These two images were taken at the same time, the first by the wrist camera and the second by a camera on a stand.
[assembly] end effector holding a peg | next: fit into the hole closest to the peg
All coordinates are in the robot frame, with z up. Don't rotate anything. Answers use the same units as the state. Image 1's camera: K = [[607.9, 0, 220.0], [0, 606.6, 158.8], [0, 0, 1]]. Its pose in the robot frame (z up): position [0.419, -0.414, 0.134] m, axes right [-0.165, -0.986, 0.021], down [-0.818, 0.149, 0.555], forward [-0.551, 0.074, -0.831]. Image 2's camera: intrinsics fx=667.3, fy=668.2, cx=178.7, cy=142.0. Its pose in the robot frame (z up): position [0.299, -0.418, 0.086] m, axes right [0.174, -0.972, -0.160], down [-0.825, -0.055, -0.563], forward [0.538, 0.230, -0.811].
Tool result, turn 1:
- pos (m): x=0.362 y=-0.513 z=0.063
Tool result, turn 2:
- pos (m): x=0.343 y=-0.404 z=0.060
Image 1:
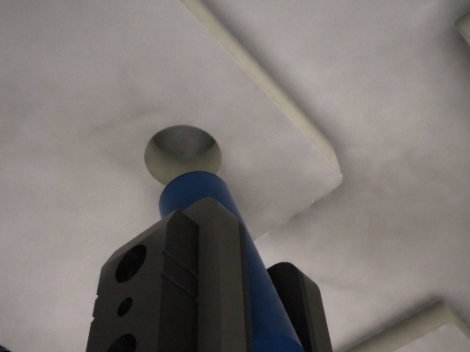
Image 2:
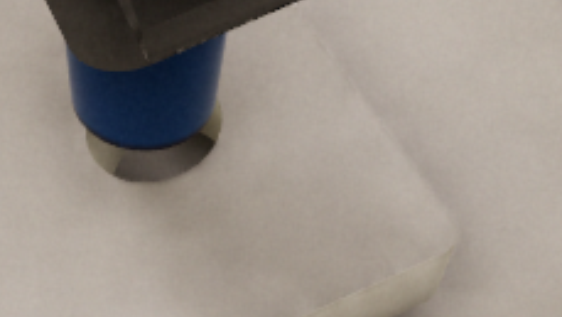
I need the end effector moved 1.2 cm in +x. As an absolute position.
x=0.355 y=-0.404 z=0.060
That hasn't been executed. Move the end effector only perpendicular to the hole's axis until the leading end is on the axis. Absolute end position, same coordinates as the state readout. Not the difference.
x=0.347 y=-0.402 z=0.060
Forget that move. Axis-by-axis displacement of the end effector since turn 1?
x=-0.019 y=0.109 z=-0.003
